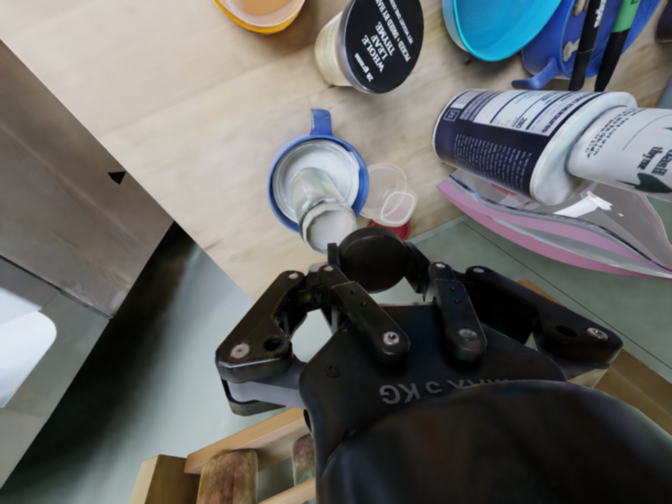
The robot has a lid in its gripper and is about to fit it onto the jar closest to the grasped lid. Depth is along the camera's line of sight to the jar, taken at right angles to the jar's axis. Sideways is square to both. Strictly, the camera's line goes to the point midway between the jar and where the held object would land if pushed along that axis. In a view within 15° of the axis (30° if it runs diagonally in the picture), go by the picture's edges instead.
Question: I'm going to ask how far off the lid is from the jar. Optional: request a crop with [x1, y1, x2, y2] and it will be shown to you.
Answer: [290, 140, 460, 310]
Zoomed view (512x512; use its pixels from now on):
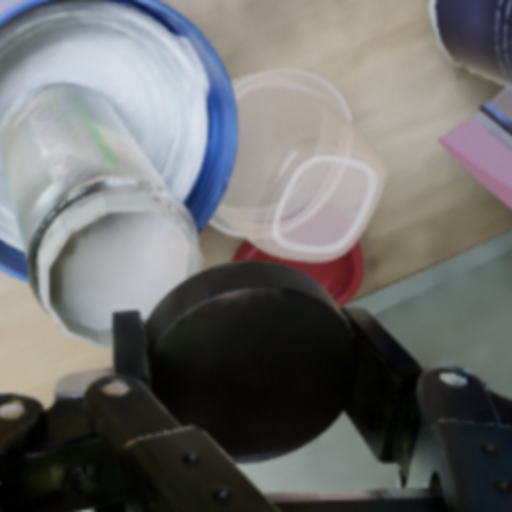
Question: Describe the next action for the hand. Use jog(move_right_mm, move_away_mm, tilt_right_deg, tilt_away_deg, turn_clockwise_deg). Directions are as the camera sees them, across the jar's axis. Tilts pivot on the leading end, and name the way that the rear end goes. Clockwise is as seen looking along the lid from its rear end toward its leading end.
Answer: jog(-16.6, -13.8, 9, 8, 0)
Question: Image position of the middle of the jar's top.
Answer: [124, 281]
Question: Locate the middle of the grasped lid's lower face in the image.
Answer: [240, 353]
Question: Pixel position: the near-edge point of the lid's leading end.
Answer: [200, 271]
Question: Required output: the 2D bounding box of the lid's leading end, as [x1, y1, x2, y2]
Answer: [136, 259, 343, 433]
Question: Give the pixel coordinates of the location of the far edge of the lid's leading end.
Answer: [274, 424]
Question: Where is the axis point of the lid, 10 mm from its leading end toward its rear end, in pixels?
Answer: [249, 378]
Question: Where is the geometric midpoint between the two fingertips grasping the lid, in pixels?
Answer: [232, 338]
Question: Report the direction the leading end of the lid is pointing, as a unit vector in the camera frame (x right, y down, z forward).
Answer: [-0.07, -0.54, 0.84]
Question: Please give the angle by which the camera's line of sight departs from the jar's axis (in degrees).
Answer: 35
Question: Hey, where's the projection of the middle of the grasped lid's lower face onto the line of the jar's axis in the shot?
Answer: [157, 350]
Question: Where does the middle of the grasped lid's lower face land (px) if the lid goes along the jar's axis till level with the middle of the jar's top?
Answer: [197, 286]
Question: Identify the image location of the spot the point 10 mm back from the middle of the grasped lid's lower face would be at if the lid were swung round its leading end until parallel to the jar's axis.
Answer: [257, 379]
